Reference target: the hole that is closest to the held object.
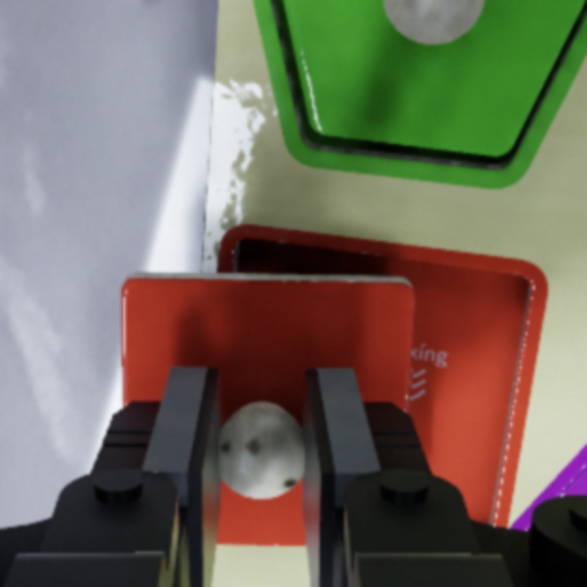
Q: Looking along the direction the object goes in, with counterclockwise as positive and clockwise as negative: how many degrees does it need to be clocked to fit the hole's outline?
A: -4°
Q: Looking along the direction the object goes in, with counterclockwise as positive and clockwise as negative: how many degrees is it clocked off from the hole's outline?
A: 4°
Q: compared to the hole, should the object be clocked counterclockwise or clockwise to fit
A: clockwise
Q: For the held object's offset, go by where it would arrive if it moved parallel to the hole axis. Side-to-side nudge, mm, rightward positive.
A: 13.5 mm
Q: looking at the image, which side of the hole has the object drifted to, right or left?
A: left
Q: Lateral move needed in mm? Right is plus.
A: 13.5 mm
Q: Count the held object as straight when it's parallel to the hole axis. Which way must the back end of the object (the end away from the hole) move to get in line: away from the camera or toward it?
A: Away from the camera
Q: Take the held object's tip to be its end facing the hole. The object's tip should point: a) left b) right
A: b
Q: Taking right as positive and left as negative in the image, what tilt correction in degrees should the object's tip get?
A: 8°
